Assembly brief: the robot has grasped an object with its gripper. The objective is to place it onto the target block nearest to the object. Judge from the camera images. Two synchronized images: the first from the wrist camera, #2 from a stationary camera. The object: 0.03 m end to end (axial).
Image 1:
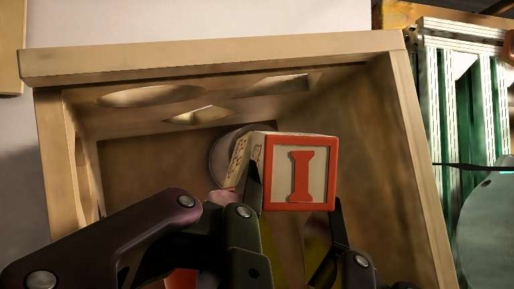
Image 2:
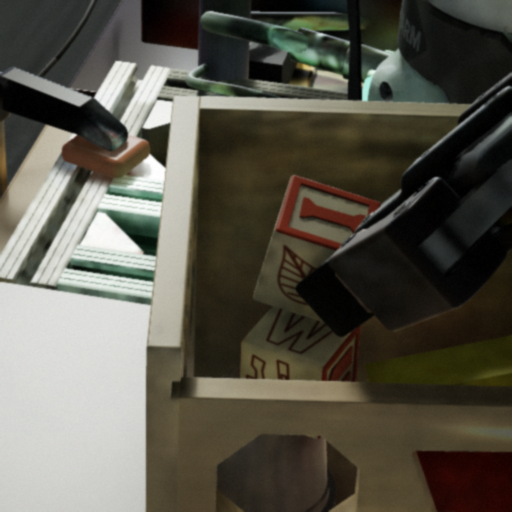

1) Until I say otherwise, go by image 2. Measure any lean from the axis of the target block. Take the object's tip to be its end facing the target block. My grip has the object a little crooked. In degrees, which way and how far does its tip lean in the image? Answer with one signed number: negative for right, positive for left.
12°
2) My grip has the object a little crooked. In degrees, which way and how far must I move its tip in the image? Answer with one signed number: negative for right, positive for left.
-12°
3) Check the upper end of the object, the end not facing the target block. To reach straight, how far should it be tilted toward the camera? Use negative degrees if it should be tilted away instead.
-7°
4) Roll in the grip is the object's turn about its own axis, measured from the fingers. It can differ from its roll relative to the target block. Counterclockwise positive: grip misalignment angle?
+21°
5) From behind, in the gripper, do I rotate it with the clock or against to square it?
with
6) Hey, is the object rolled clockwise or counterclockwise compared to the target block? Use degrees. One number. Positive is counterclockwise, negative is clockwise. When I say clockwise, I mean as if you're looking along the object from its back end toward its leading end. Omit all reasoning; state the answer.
16
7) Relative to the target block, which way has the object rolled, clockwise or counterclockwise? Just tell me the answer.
counterclockwise
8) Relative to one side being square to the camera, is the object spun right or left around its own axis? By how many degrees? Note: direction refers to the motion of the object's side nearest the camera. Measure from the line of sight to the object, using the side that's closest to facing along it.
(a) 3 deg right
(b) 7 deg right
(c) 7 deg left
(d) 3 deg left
a
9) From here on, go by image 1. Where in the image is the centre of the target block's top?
[270, 167]
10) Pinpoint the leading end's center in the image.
[281, 164]
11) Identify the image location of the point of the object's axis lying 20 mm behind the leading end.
[293, 170]
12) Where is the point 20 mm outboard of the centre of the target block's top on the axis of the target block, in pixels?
[283, 163]
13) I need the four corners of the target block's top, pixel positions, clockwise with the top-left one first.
[250, 129], [304, 148], [289, 205], [233, 187]
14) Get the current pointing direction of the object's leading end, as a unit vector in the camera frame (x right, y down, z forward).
[-0.18, -0.08, 0.98]
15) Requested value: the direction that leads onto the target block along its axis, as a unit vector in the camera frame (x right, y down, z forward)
[-0.28, 0.14, 0.95]
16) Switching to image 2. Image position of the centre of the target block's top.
[301, 330]
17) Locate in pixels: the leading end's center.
[305, 285]
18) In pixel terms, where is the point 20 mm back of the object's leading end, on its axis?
[321, 239]
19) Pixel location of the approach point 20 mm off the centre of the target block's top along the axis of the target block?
[305, 279]
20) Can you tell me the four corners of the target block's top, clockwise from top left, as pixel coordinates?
[280, 293], [362, 320], [324, 368], [239, 340]
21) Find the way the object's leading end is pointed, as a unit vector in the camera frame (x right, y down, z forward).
[-0.23, 0.73, 0.65]
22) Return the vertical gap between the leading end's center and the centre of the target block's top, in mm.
18
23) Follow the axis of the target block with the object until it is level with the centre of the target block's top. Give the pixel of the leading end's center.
[302, 330]
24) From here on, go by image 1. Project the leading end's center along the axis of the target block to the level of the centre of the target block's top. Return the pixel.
[269, 167]
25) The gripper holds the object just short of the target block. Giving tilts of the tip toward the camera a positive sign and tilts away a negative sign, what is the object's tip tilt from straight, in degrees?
-9°
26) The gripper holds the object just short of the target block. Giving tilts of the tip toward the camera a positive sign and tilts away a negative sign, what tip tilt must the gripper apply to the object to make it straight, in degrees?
+9°
